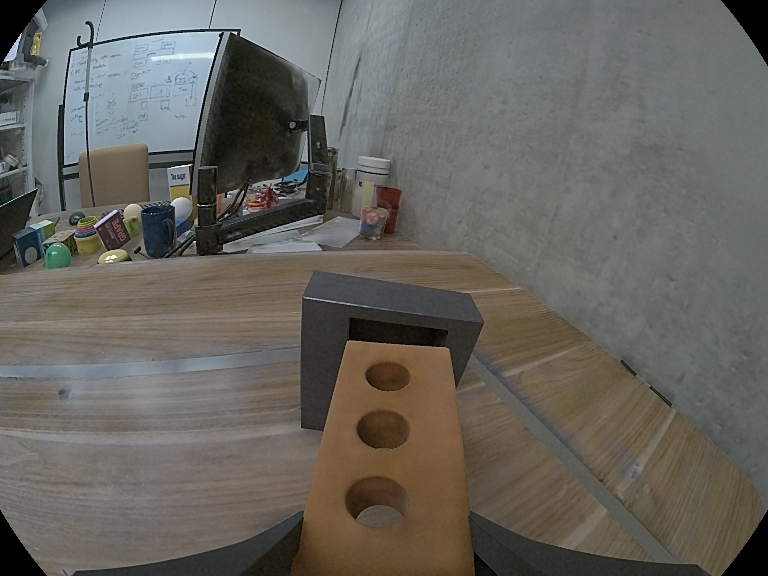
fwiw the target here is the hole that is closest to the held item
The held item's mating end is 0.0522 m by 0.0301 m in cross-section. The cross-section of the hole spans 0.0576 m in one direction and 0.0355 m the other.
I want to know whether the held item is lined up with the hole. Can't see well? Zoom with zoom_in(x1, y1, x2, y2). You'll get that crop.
zoom_in(100, 106, 570, 576)
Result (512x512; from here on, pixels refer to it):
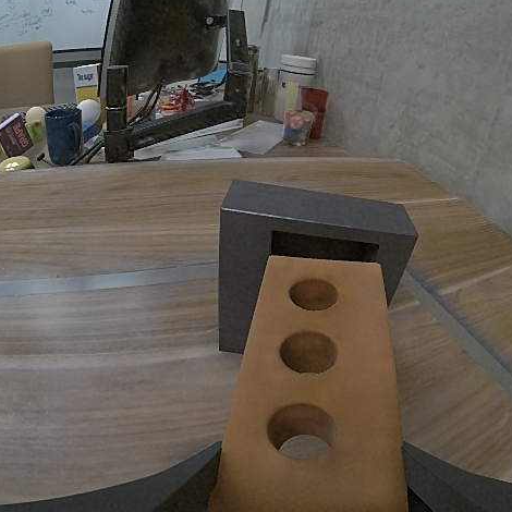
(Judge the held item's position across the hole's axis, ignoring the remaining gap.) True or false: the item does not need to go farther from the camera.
False
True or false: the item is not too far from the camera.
True
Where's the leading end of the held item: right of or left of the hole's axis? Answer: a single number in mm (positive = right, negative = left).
0.8
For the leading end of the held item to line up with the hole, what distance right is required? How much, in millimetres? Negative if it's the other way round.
-0.8
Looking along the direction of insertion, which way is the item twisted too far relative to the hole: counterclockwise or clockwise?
counterclockwise
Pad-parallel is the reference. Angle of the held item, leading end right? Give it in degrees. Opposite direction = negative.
4
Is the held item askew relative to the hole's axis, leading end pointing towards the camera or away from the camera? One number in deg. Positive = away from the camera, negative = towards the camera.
-1
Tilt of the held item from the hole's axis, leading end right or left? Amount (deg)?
5 degrees right
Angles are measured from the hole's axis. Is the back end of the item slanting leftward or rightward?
It slants leftward.
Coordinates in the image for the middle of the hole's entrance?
[321, 265]
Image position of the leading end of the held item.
[324, 283]
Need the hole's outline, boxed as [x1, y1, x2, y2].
[263, 229, 383, 294]
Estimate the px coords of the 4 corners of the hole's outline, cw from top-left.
[270, 229], [383, 244], [365, 294], [263, 283]
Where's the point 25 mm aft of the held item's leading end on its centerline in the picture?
[322, 323]
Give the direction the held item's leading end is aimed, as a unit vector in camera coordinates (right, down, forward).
[0.08, -0.48, 0.87]
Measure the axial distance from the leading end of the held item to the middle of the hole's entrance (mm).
18.3
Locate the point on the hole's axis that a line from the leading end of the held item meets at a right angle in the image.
[323, 289]
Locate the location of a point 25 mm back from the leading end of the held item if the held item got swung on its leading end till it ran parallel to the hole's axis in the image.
[328, 322]
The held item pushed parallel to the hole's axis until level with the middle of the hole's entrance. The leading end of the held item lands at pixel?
[323, 259]
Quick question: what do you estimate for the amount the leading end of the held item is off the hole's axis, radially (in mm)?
4.1
